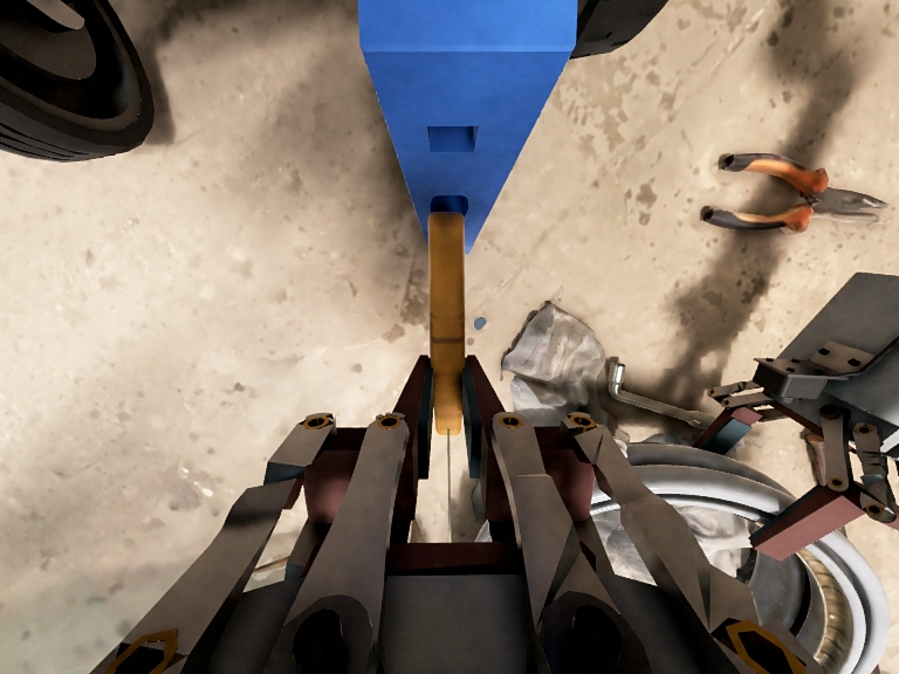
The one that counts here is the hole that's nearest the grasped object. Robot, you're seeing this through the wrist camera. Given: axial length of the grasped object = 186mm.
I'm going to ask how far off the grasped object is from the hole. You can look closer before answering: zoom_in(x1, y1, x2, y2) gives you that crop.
zoom_in(290, 60, 660, 430)
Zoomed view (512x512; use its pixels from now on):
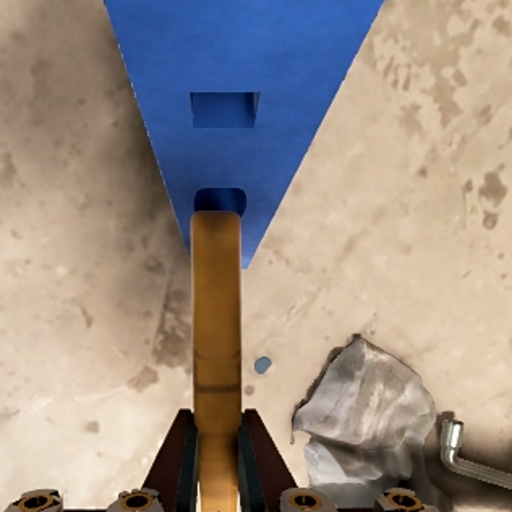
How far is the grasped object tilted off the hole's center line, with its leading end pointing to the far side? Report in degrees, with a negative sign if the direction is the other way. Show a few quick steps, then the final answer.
If it were straight, the grasped object would be seen about 75° from end-on
It's seen about 69° from end-on
Its back end leans 75 - 69 = 6° to the near side, so its leading end points to the far side
Answer: 6
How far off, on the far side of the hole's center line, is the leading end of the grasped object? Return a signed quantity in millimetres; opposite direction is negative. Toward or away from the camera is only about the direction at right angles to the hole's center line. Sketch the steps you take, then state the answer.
Leading end at (215, 217), hole at (220, 207)
Gap along the axis ≈ 4.2 mm
Pushed straight in, it lands at (215, 204)
Its miss has a component of 3.2 px to the near side
Scale that way ≈ 0.91 px/mm
Offset = 3.2 / 0.91 = 3.5 mm
Answer: -3.5
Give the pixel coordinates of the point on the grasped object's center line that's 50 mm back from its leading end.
(217, 364)
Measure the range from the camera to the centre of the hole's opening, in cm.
15.2 cm
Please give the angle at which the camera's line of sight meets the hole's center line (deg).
74°
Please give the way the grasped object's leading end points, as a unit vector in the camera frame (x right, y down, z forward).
[-0.01, -1.00, -0.03]
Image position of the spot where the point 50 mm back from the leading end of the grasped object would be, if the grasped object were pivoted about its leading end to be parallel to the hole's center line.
(217, 363)
